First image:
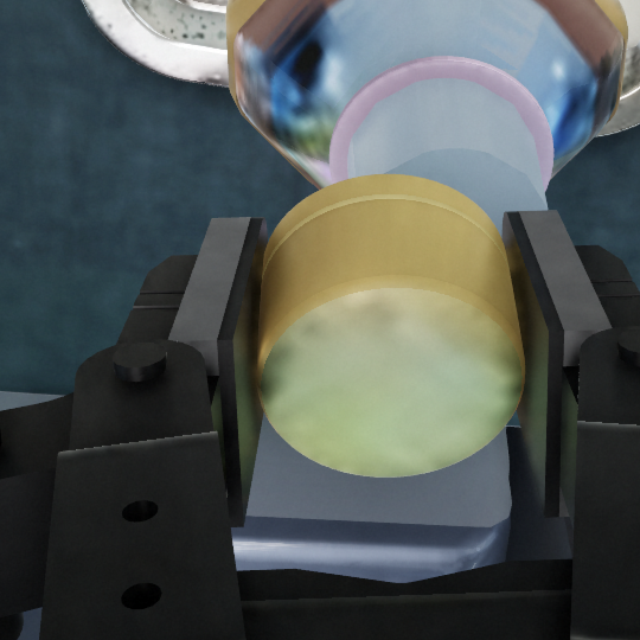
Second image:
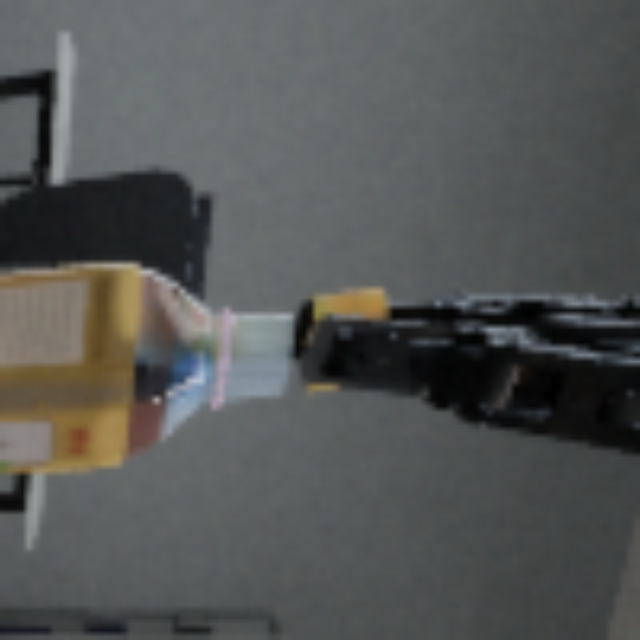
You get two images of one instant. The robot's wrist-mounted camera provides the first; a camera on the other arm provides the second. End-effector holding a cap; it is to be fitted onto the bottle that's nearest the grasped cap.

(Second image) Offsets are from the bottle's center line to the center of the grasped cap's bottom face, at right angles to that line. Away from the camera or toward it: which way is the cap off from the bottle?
away

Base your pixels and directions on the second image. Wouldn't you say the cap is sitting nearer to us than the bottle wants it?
No

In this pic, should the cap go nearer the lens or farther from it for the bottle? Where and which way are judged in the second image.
Nearer

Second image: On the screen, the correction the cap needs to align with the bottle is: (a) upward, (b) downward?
(b) downward

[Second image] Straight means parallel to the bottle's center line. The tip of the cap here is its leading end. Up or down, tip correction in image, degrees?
Up 4°

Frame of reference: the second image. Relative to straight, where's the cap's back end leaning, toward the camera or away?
It's leaning toward the camera.
